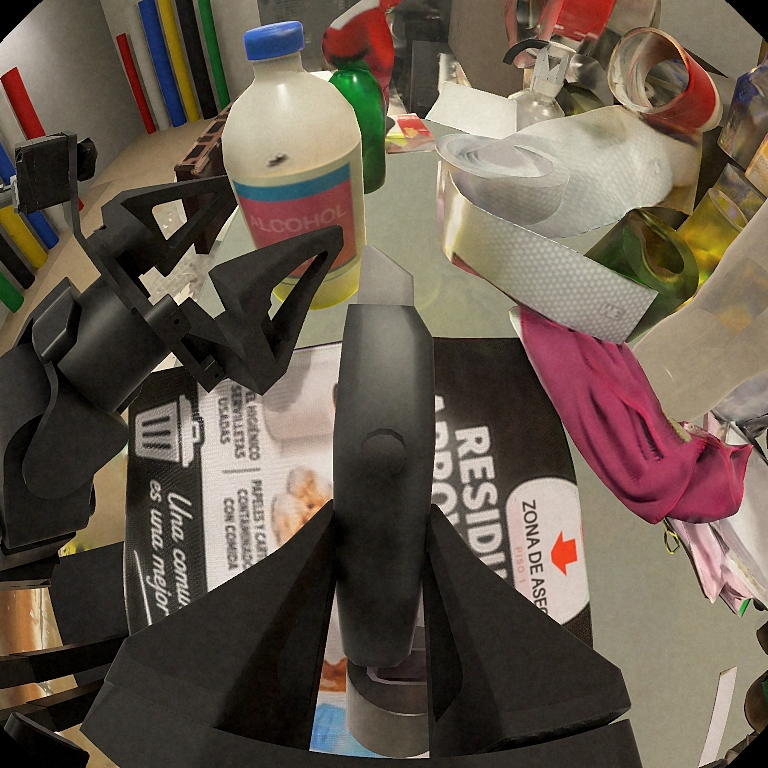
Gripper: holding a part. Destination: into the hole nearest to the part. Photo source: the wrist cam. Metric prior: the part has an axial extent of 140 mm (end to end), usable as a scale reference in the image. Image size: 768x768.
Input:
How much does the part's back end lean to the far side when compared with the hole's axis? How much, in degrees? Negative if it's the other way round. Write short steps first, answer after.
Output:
If it were straight, the part would be seen about 38° from end-on
It's seen about 38° from end-on
Its back end leans 38 - 38 = 0°
So: 0

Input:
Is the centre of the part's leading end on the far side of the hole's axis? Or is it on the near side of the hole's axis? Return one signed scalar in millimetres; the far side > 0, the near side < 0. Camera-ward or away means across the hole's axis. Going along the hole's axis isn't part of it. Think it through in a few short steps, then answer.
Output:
Leading end at (375, 657), hole at (409, 665)
Gap along the axis ≈ 0.4 mm
Pushed straight in, it lands at (375, 658)
Its miss has a component of 3.6 px to the far side
Scale that way ≈ 1.92 px/mm
Offset = 3.6 / 1.92 = 1.9 mm
So: 1.9

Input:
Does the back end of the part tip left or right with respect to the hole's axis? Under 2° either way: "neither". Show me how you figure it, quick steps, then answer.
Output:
Leading end at (375, 657)
50 mm back along its center line: (380, 559)
If it were straight, that would be at (384, 560)
The difference has a component of 3.8 px left
At about 3.28 px/mm, that's 3.8 / 3.28 = 1.2 mm
Its back end leans asin(1.2 / 50) = 1° that way, so its leading end points right
So: neither
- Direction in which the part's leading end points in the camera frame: [-0.04, 0.99, 0.13]
